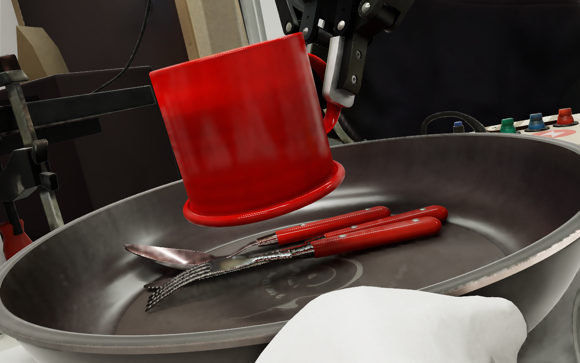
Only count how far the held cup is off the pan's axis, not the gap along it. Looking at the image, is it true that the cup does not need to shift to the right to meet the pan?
No

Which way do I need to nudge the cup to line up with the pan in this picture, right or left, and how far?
Right, 13 mm

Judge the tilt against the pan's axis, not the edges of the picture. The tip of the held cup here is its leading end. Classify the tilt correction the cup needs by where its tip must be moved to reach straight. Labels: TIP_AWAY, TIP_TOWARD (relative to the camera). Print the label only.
TIP_TOWARD

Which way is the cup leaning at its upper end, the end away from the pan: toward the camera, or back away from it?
Toward the camera

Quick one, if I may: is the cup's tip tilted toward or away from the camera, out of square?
Away

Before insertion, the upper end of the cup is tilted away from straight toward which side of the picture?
Left
